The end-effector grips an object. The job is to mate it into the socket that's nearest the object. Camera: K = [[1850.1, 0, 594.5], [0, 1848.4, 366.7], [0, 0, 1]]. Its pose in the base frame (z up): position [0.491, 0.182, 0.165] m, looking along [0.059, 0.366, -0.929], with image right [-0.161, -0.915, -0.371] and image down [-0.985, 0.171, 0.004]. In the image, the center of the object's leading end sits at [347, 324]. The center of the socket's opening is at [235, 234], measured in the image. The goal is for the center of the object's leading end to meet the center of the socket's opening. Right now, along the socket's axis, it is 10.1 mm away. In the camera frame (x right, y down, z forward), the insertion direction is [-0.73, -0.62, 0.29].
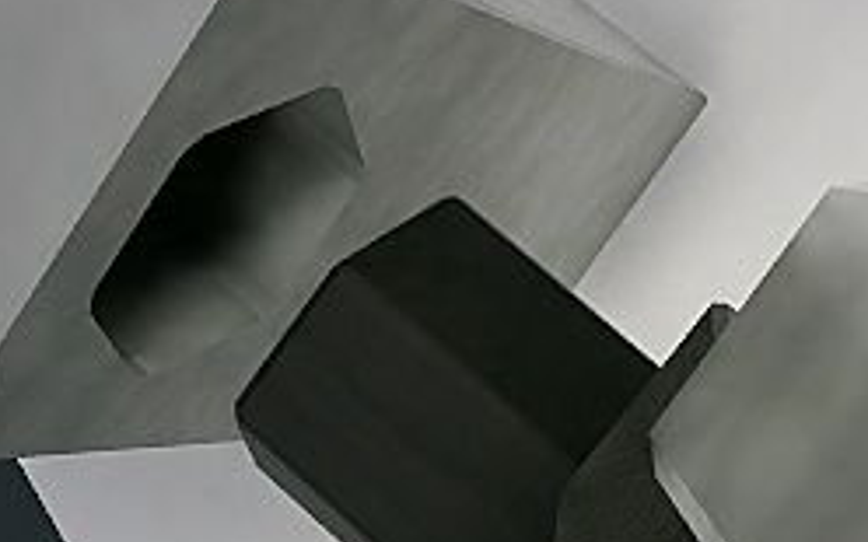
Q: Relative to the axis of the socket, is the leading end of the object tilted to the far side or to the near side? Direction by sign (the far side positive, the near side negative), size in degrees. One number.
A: -7
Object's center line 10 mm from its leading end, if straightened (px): [457, 423]
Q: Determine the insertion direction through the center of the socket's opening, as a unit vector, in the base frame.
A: [0.75, 0.67, 0.00]
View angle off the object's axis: 74 degrees
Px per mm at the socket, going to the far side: 7.2
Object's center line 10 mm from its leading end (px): [462, 426]
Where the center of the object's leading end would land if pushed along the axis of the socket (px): [240, 230]
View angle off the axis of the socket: 62 degrees
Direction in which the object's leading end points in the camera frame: [-0.75, -0.64, 0.17]
